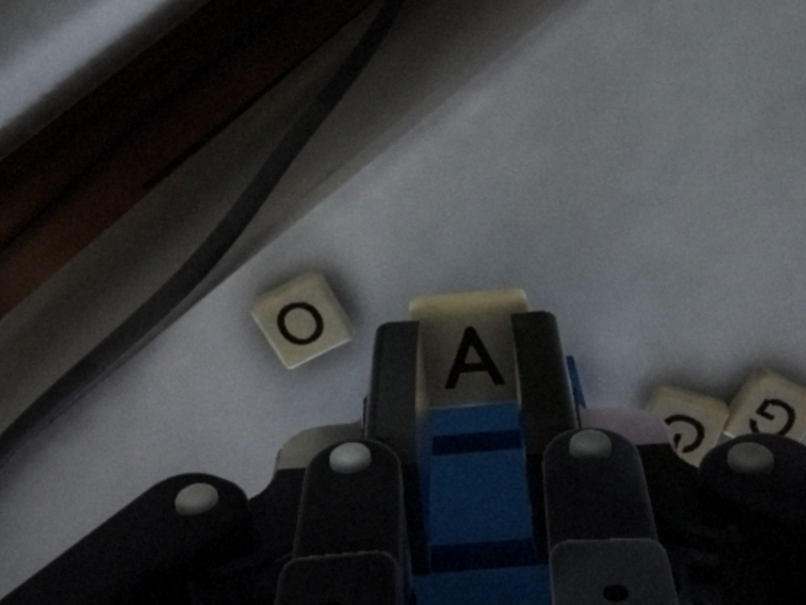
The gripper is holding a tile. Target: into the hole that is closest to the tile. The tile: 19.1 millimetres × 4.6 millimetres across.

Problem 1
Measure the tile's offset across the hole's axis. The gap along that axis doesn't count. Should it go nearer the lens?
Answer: No

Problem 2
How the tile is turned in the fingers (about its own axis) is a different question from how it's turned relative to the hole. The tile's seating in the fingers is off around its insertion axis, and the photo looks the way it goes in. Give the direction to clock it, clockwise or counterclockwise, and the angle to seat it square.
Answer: clockwise, 2°
